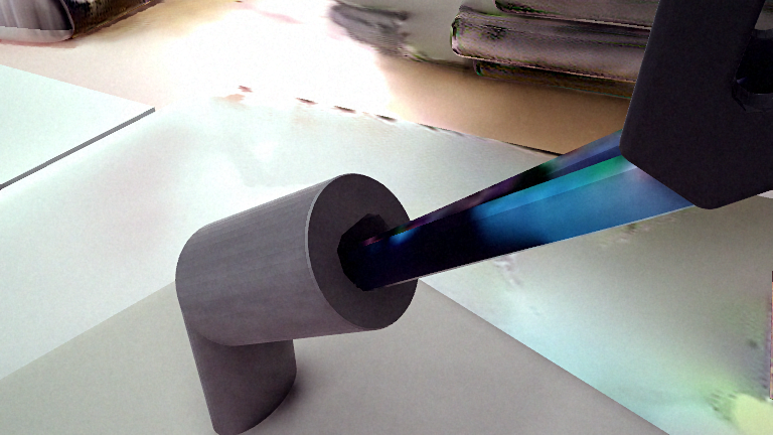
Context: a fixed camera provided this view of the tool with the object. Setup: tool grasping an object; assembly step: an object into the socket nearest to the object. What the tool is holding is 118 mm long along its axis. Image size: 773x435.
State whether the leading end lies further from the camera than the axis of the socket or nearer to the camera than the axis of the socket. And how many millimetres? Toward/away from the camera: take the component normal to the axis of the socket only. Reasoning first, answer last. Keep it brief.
Leading end at [365, 267], socket at [368, 249]
Gap along the axis ≈ 1.8 mm
Pushed straight in, it lands at [360, 268]
Its miss has a component of 12.0 px nearer to the camera
Scale that way ≈ 2.91 px/mm
Offset = 12.0 / 2.91 = 4.1 mm
Answer: 4.1 mm nearer
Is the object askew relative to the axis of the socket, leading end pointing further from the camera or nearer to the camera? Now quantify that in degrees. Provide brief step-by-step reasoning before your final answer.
If it were straight, the object would be seen about 46° from end-on
It's seen about 44° from end-on
Its rear end leans 46 - 44 = 2° nearer to the camera, so its leading end points further from the camera
Answer: 2° further
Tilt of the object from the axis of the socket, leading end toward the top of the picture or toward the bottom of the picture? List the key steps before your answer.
Leading end at [365, 267]
50 mm back along its center line: [547, 202]
If it were straight, that would be at [559, 226]
The difference has a component of 26.0 px toward the top of the picture
At about 5.56 px/mm, that's 26.0 / 5.56 = 4.7 mm
Its rear end leans asin(4.7 / 50) = 5° that way, so its leading end points toward the bottom of the picture
Answer: Down
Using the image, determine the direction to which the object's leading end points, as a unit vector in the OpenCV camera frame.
[-0.67, 0.29, 0.68]
